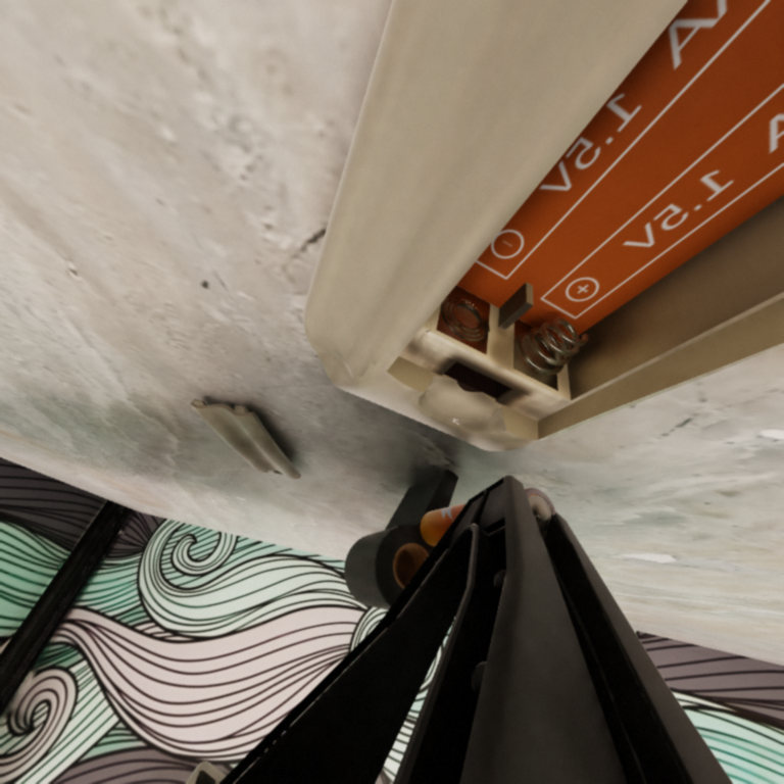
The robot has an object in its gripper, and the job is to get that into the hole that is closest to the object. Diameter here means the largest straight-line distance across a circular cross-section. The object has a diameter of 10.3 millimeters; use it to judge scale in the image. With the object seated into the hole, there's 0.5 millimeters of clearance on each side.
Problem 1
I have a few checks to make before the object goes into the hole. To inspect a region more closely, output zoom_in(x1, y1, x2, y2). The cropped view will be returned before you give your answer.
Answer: zoom_in(360, 470, 520, 630)
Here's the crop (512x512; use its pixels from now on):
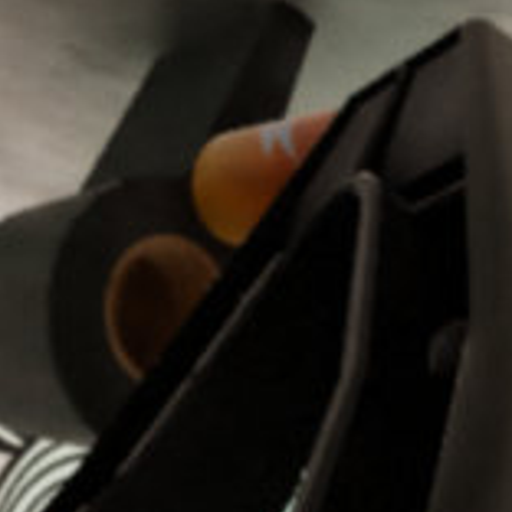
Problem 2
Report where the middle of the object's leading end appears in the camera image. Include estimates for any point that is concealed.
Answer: (234, 188)
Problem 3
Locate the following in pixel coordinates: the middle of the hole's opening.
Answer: (169, 310)
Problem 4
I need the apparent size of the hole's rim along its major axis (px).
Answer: 139 px
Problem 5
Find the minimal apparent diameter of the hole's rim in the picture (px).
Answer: 111 px
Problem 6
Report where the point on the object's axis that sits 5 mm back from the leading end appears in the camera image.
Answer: (261, 184)
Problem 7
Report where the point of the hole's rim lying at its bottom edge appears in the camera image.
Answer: (179, 381)
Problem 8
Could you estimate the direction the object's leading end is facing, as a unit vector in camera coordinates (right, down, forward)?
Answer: [-0.41, 0.41, 0.82]
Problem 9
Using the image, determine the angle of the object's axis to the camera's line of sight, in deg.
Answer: 31 degrees
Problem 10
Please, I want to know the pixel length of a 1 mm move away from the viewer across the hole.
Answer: 9.9
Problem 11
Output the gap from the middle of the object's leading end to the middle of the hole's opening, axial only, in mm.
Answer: 1.0 mm
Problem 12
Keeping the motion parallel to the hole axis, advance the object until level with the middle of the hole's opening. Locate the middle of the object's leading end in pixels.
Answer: (229, 189)
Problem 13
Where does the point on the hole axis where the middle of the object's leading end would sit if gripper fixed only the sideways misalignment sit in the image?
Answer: (174, 310)
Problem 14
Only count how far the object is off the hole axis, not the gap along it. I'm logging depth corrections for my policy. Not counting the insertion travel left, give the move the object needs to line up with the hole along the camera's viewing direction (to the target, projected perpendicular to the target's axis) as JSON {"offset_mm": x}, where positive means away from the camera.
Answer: {"offset_mm": -8.4}
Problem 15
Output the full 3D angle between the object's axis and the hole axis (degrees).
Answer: 2 degrees
